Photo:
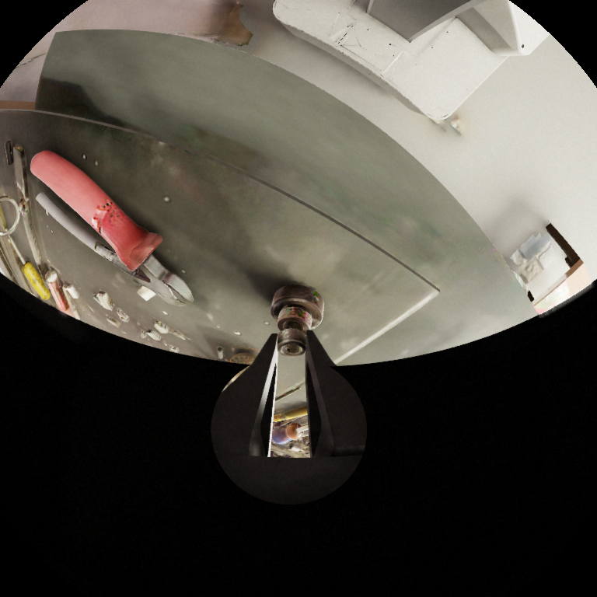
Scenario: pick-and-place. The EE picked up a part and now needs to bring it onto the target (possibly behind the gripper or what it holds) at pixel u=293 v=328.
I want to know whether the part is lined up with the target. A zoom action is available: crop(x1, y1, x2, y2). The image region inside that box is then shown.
crop(240, 280, 340, 380)
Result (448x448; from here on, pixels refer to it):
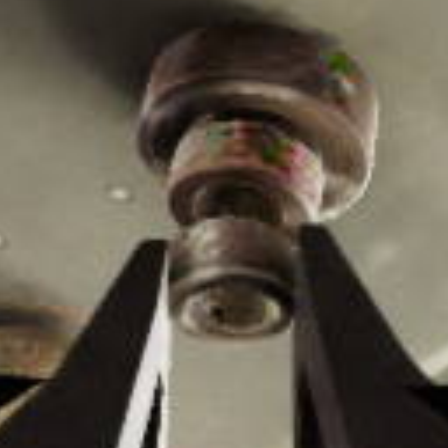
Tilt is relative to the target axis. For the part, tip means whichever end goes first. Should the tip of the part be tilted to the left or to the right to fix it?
The tip should be tilted to the right.
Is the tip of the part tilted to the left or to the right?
The tip is tilted to the left.
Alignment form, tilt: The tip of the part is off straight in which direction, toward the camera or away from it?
The tip is off straight by 3° away from the camera.
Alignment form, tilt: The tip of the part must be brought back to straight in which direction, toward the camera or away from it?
The tip must be brought back 3° toward the camera.
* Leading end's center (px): (232, 252)
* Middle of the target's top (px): (239, 216)
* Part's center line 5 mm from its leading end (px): (231, 286)
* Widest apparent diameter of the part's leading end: 132 px
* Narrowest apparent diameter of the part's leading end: 76 px
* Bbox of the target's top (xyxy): [163, 167, 316, 259]
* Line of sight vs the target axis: 55°
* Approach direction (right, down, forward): [0.16, -0.73, 0.66]
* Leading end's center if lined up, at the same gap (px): (233, 244)
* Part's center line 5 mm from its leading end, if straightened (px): (224, 287)
